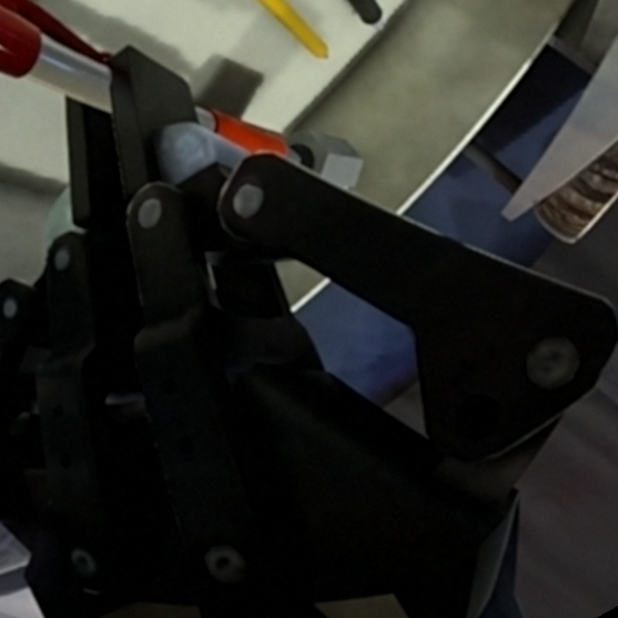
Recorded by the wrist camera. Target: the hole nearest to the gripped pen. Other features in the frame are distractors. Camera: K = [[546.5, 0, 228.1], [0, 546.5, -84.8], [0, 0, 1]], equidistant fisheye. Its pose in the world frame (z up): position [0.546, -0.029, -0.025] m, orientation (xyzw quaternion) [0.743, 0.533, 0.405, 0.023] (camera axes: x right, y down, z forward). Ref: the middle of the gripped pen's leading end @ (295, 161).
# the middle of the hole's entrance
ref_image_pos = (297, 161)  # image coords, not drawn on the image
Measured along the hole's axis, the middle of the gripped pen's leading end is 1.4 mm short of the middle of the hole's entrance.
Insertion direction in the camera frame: [0.51, 0.44, 0.74]
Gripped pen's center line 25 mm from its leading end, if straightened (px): (262, 156)
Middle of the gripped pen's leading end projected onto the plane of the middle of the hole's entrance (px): (297, 161)
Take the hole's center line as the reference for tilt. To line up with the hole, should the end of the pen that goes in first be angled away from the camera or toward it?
away
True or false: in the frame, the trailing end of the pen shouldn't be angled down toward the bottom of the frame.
False
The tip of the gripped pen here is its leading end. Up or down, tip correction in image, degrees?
Up 5.2°
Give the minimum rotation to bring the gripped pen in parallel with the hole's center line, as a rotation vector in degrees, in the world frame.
[-3, 5, 2]
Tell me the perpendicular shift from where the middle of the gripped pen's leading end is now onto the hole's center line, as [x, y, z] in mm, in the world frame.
[-0.1, 0.2, 0.1]
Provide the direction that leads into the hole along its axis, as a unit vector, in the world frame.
[0.86, 0.52, 0.00]
